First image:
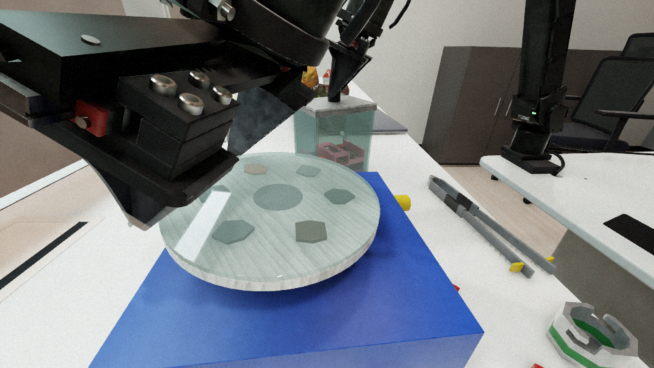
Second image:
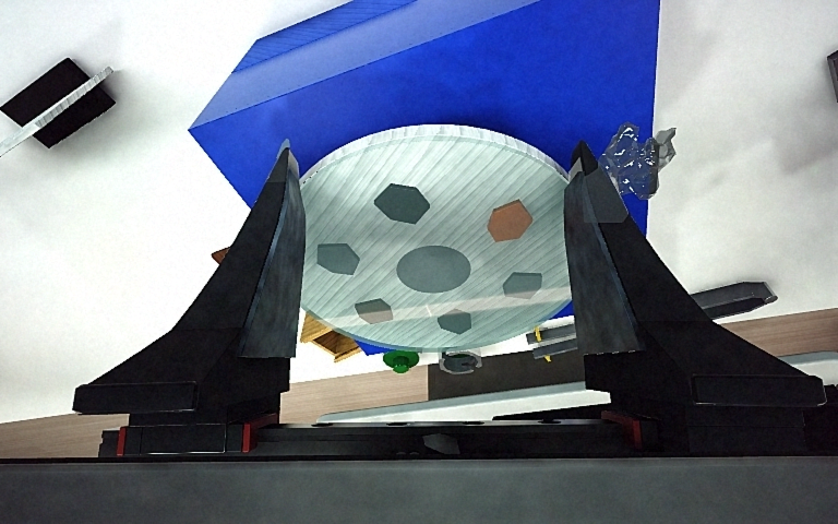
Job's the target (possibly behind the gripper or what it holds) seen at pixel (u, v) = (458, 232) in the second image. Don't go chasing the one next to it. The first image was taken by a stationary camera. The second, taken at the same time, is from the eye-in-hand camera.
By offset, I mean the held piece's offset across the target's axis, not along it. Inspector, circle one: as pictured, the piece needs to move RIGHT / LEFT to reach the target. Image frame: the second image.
Right
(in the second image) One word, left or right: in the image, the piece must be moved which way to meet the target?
right
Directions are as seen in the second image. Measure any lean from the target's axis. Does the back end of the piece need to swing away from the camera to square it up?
No
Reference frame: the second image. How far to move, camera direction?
9.4 mm away from the camera.
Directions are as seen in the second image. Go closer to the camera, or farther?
Farther.
